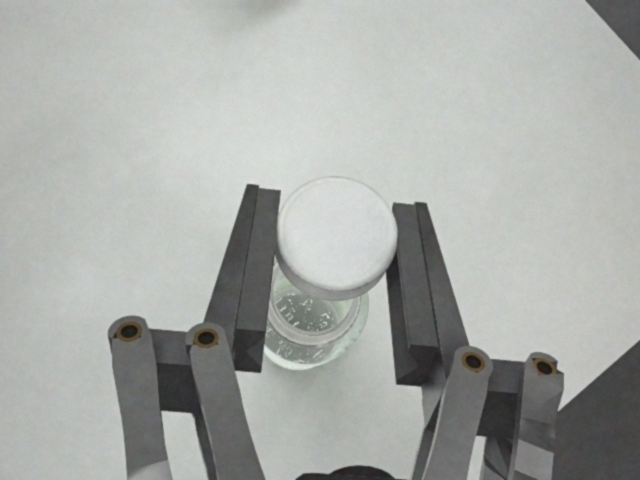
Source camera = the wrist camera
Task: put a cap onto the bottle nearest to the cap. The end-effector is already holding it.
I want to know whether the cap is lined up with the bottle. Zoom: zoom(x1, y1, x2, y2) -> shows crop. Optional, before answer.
zoom(190, 100, 470, 380)
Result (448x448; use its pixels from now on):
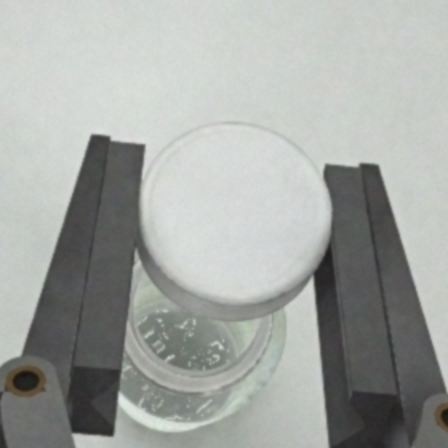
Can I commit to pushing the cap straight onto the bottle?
Not yet. Swing the cap's tail end 5.5 degrees down in the image, pivoting on its bottom. Move the cap 4.6 mm left and 11.9 mm down in the image. Then guide it straight on.
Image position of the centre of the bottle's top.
[198, 306]
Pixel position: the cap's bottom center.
[229, 229]
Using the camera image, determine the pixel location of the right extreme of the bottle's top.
[268, 306]
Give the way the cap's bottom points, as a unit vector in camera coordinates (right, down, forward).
[-0.09, 0.33, 0.94]
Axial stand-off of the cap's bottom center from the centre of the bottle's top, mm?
Hard to tell from nearly end-on: about 20 to 43 mm. A side view would help.
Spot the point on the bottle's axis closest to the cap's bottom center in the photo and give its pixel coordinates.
[207, 283]
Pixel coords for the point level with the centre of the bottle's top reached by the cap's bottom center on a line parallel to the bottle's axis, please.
[216, 259]
